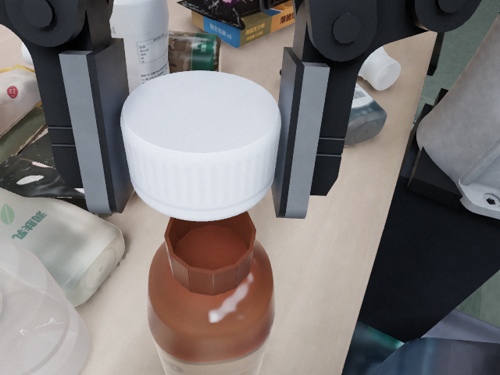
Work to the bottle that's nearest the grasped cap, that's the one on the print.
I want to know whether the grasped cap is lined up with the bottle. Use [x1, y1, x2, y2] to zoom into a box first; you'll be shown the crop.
[10, 50, 320, 360]
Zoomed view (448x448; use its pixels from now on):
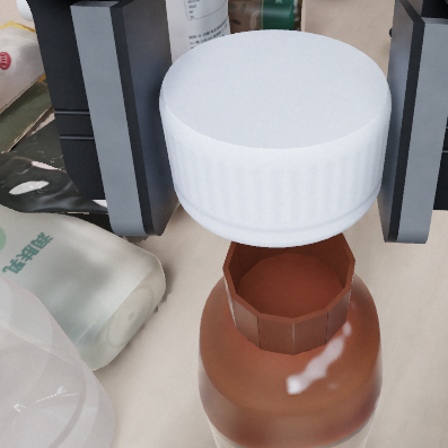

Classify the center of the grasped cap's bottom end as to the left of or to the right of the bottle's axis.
Left

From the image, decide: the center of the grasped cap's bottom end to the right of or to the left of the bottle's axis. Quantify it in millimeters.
Left, 1.8 mm

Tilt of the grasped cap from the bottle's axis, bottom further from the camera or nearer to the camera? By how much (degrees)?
Nearer, 7 deg

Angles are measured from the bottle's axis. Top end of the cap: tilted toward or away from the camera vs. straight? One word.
away

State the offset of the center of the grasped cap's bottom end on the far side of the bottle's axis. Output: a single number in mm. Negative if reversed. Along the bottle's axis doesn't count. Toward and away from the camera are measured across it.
-5.9

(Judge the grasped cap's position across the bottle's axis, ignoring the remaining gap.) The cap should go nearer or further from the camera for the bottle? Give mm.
Further, 5.9 mm.
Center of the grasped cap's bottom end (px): [279, 176]
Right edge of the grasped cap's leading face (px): [379, 175]
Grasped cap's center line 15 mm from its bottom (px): [278, 110]
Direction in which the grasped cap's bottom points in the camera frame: [-0.06, 0.73, 0.68]
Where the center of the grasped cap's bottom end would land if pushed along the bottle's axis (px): [283, 284]
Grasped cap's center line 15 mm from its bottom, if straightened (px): [278, 117]
